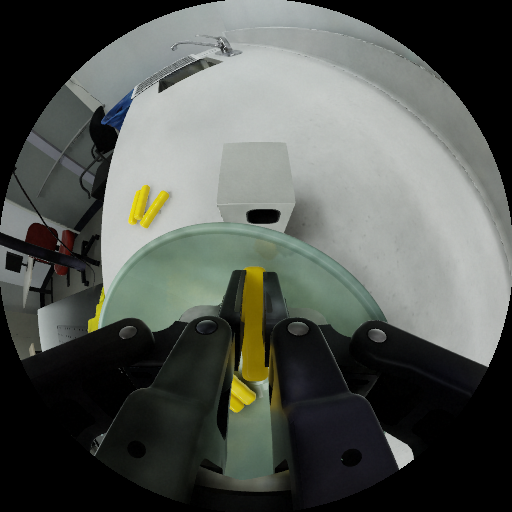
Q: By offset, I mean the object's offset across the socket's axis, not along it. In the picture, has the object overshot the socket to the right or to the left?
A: It has overshot to the left.

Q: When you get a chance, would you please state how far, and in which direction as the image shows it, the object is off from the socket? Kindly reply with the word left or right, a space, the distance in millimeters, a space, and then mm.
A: left 5 mm

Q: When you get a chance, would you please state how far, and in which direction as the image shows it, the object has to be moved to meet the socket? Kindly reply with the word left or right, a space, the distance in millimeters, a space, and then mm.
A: right 5 mm

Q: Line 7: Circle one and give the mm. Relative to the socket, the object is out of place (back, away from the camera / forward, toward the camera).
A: Forward, toward the camera, 6 mm

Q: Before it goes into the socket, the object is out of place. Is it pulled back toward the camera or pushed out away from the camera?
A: Pulled back

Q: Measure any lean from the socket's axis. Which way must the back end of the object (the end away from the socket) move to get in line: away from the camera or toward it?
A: Away from the camera

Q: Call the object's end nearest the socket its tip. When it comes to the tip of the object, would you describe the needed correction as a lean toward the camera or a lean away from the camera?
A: Toward
